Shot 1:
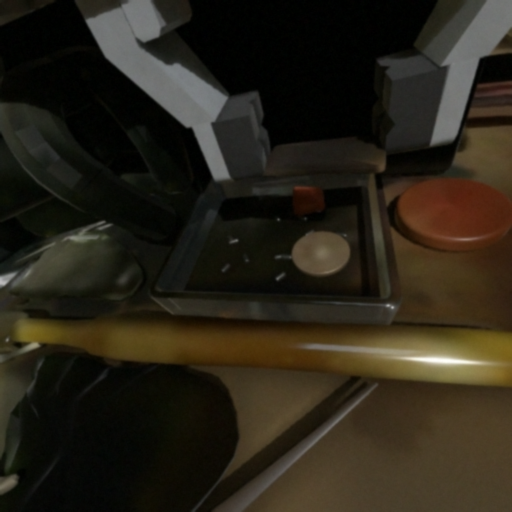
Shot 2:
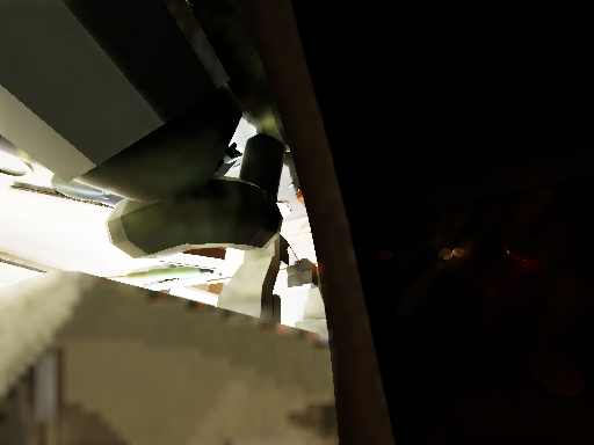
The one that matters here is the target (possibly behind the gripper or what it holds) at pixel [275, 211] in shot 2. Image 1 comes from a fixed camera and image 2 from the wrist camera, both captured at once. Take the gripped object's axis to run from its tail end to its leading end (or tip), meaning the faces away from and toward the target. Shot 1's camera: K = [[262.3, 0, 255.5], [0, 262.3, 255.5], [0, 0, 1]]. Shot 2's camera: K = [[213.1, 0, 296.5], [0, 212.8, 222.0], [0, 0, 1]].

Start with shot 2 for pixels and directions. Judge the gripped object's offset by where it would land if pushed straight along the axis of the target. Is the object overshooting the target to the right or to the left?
right
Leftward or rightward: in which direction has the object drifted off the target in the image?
Rightward
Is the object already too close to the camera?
No
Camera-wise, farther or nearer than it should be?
Farther
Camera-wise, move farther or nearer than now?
Nearer
